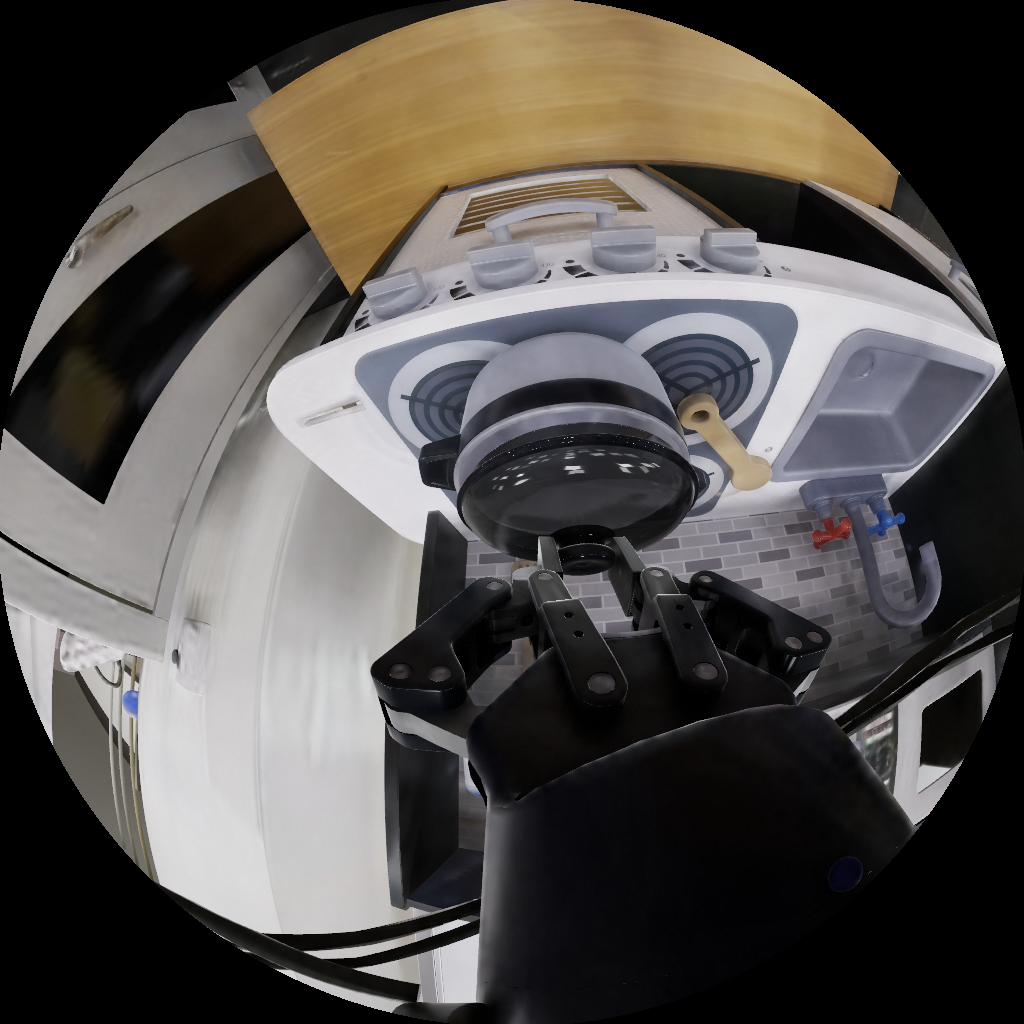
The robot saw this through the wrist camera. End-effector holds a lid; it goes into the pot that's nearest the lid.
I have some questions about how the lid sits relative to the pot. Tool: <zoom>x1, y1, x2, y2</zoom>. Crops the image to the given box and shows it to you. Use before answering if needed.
<zoom>320, 240, 750, 670</zoom>
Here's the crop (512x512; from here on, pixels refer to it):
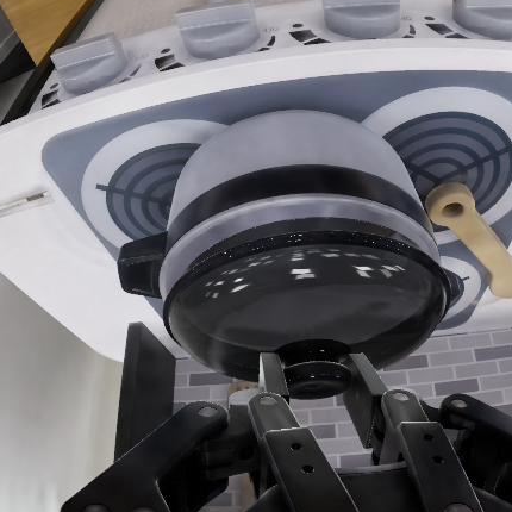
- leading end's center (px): [306, 301]
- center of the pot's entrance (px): [302, 296]
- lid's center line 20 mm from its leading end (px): [310, 344]
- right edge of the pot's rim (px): [432, 286]
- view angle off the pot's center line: 60°
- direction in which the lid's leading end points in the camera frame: [0.01, -0.89, 0.45]
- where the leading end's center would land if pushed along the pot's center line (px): [305, 291]
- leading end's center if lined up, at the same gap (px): [302, 306]
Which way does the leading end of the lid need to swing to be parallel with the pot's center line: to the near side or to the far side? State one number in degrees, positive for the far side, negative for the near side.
0
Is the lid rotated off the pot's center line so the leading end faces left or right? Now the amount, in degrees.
0°
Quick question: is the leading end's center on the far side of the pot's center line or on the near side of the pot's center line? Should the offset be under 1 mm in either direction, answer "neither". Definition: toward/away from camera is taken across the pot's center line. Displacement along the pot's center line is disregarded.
near side
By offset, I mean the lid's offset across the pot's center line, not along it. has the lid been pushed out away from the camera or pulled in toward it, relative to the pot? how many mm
pulled in toward the camera, 4 mm
